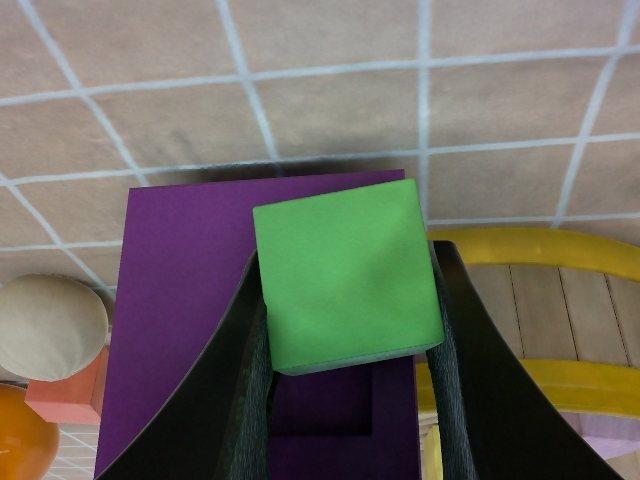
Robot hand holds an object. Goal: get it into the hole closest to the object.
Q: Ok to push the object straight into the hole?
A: Not yet. Tilt the object's back end 5 degrees to the left and 6 degrees toward the top of the picture, pivoting on its leading end. Roll it 9 degrees clockwise, as seen from its back end. Move the object 0.0135 m to the left and 0.0154 m toward the bottom of the picture. Then guide it straight in.
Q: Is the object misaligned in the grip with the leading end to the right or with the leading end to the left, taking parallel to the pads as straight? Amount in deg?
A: 1 degree left
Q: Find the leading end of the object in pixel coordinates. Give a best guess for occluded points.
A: (349, 297)
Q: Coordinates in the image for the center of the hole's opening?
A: (301, 363)
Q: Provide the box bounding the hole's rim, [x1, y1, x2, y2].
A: [228, 293, 375, 437]
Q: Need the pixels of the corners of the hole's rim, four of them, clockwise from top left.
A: (235, 299), (371, 293), (375, 436), (228, 437)
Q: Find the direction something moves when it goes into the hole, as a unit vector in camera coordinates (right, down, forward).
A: [0.15, 0.35, 0.93]
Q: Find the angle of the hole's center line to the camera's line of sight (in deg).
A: 14
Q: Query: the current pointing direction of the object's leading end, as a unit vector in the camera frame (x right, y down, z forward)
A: [0.06, 0.25, 0.97]
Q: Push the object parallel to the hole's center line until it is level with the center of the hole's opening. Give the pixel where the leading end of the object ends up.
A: (352, 303)
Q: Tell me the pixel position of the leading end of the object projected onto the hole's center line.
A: (296, 359)
